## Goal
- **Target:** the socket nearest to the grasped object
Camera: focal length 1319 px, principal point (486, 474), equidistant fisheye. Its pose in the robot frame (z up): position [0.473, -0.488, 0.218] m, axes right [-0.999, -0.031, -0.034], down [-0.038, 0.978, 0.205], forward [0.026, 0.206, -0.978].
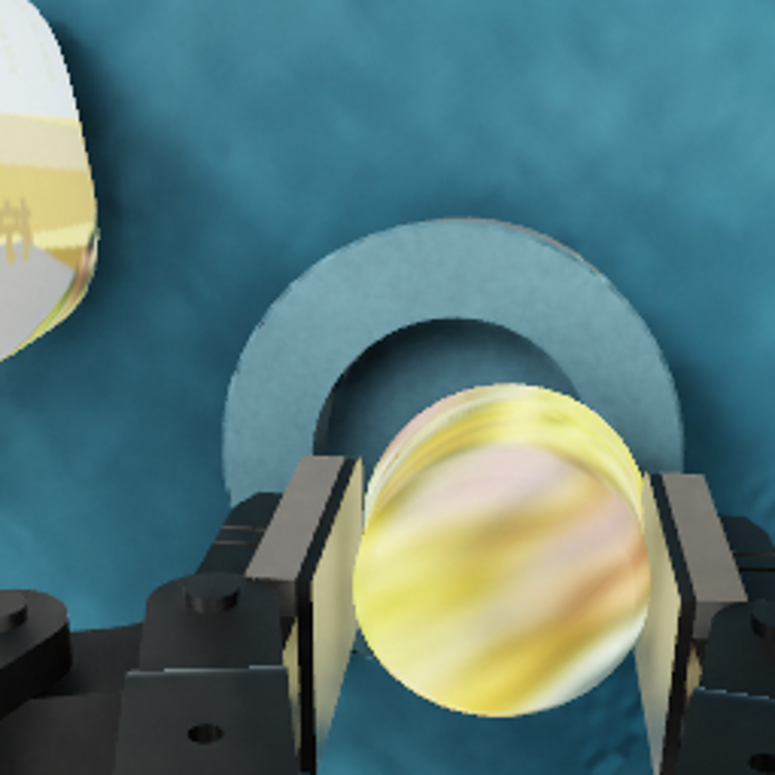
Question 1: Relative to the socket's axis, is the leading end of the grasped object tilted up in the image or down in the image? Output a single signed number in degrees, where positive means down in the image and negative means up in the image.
-9.0

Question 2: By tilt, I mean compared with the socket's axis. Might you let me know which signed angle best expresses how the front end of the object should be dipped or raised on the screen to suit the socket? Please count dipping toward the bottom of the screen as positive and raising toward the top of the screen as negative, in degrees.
+9.0°

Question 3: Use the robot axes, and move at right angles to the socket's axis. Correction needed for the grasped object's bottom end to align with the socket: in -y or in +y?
-y

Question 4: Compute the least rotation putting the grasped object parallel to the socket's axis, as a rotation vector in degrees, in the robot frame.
[9, 0, 0]

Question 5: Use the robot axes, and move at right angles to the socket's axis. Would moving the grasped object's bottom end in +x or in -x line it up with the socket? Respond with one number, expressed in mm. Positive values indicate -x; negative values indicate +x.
-8

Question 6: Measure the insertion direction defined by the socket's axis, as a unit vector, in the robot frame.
[0.00, 0.00, -1.00]

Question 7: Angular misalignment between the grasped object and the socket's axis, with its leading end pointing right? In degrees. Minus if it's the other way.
+0.5

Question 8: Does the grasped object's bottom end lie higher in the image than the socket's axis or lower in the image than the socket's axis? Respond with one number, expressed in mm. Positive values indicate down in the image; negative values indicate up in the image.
+3
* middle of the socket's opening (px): (450, 456)
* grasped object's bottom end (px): (504, 515)
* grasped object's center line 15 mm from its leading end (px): (500, 565)
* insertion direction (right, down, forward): [0.03, -0.21, 0.98]
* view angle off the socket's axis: 11.6°
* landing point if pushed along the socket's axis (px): (507, 479)
